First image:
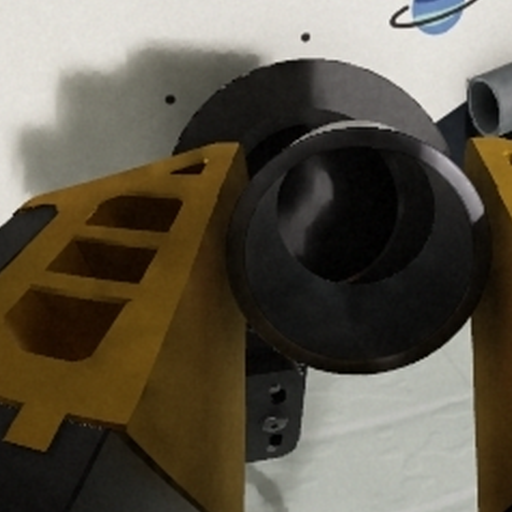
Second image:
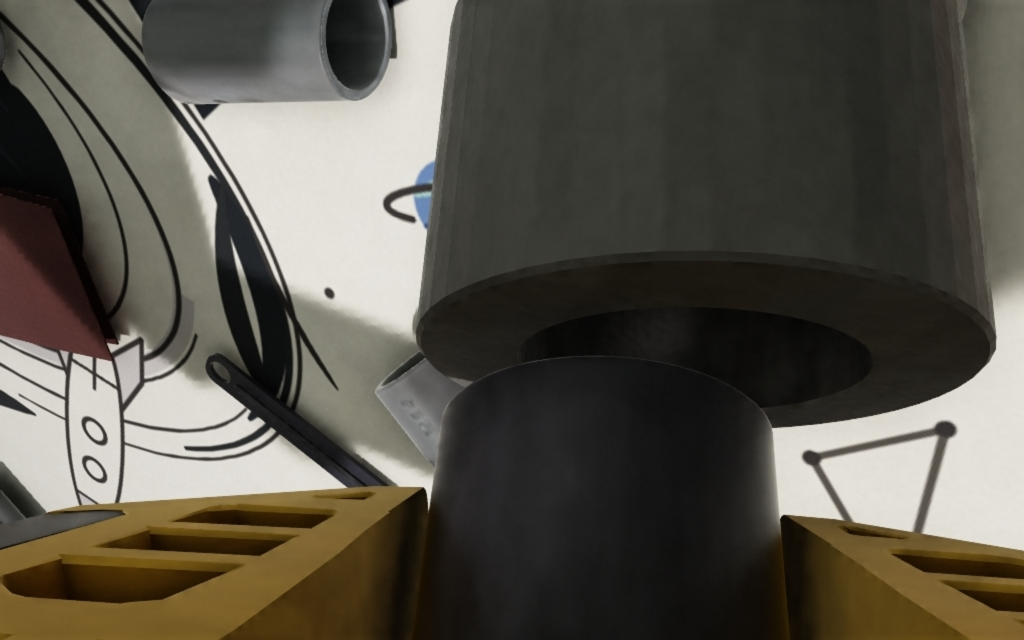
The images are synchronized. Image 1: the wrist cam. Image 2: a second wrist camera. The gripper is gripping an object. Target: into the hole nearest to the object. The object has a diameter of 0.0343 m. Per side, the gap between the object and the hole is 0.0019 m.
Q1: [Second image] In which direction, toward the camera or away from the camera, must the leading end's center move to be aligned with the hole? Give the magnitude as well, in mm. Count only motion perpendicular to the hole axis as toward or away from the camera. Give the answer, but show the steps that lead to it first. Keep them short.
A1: Leading end at (603, 437), hole at (688, 367)
Gap along the axis ≈ 9.1 mm
Pushed straight in, it lands at (607, 354)
Its miss has a component of 10.3 px toward the camera
Scale that way ≈ 2.71 px/mm
Offset = 10.3 / 2.71 = 3.8 mm
Answer: Away, 3.8 mm
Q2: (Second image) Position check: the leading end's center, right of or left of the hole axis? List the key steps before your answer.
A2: Leading end at (603, 437), hole at (688, 367)
Gap along the axis ≈ 9.1 mm
Pushed straight in, it lands at (607, 354)
Its miss has a component of 82.0 px left
Scale that way ≈ 9.22 px/mm
Offset = 82.0 / 9.22 = 8.9 mm
Answer: Left
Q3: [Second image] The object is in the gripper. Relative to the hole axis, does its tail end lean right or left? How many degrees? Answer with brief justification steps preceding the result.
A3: Leading end at (603, 437)
10 mm back along its center line: (600, 529)
If it were straight, that would be at (599, 534)
The difference has a component of 2.0 px right
At about 10.01 px/mm, that's 2.0 / 10.01 = 0.2 mm
Its tail end leans asin(0.2 / 10) = 1° that way, so its leading end points left
Answer: Right, 1°
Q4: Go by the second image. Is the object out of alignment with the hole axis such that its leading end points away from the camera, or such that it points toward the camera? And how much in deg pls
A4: Away, 13°
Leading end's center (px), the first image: (355, 210)
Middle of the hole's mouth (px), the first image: (309, 198)
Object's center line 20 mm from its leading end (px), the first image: (357, 233)
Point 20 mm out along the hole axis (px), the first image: (301, 189)
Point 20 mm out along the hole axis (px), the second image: (687, 552)
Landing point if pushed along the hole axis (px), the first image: (354, 213)
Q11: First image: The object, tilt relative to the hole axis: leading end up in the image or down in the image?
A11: Up
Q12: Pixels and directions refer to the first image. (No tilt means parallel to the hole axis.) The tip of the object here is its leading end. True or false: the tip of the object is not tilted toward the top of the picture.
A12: False
